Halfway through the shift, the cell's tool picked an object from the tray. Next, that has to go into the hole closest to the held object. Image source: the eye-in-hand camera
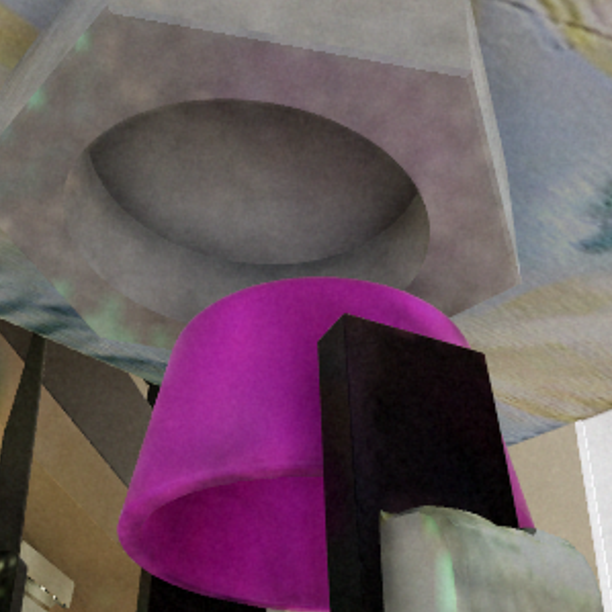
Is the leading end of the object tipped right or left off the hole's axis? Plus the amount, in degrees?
left, 3°

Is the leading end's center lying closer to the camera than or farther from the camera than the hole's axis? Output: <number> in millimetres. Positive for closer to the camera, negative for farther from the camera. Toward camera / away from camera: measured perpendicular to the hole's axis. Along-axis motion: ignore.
-17.5

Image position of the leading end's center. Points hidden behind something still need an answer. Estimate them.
[319, 352]

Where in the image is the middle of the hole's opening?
[242, 236]

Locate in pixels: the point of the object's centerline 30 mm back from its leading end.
[321, 526]

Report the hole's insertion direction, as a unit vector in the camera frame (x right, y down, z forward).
[0.12, -0.77, 0.63]

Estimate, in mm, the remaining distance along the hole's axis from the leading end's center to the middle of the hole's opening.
9.5 mm

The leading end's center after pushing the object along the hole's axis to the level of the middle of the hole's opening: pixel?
[321, 306]

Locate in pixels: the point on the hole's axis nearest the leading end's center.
[236, 284]
